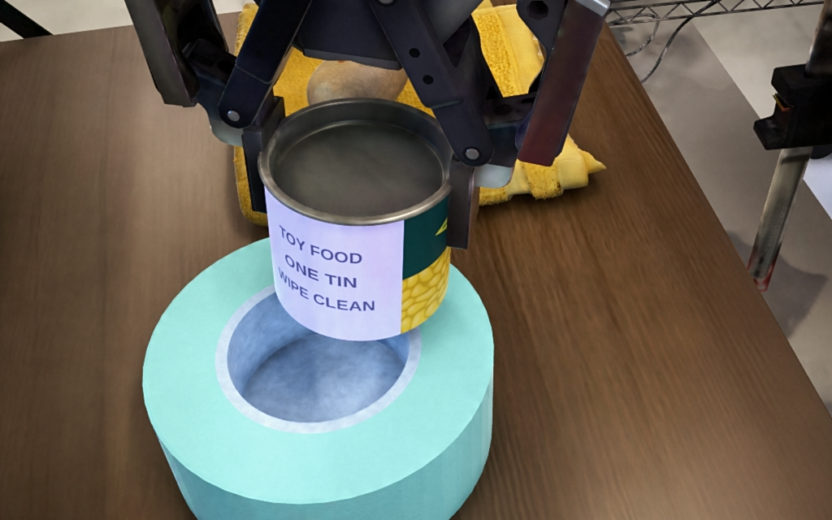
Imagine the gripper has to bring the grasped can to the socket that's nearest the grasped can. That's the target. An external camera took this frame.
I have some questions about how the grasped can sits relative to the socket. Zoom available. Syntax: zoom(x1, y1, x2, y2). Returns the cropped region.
zoom(120, 90, 550, 520)
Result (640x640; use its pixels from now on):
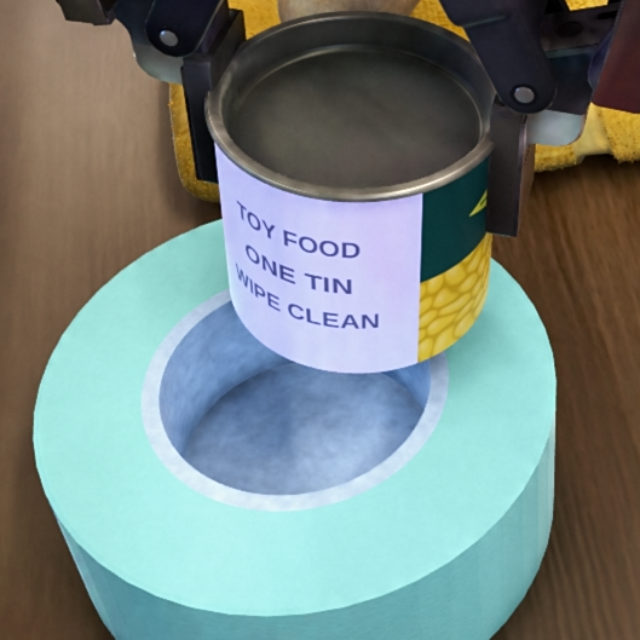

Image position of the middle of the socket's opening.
(295, 381)

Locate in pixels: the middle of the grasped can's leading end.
(359, 277)

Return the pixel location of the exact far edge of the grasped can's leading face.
(343, 192)

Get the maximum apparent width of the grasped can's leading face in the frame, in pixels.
258

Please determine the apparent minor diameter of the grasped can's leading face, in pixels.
183

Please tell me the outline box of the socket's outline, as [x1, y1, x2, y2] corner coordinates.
[159, 281, 430, 495]

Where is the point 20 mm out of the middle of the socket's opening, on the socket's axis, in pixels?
(285, 328)

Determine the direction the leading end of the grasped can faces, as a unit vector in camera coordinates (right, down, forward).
[-0.03, 0.72, 0.70]

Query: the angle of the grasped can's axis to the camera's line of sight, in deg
45

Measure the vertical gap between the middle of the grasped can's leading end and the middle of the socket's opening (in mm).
20

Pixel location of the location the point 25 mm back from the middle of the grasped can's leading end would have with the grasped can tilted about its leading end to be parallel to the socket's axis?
(350, 204)

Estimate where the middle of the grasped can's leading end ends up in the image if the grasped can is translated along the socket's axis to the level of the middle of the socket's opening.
(366, 329)

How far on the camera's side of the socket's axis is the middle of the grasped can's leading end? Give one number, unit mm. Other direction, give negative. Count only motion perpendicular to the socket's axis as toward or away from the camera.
-13

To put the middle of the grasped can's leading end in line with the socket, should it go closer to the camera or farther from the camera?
Closer

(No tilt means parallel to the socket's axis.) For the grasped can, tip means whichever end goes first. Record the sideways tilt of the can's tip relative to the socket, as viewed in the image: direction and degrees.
Left, 5°

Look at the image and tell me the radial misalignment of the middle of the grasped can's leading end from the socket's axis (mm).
24
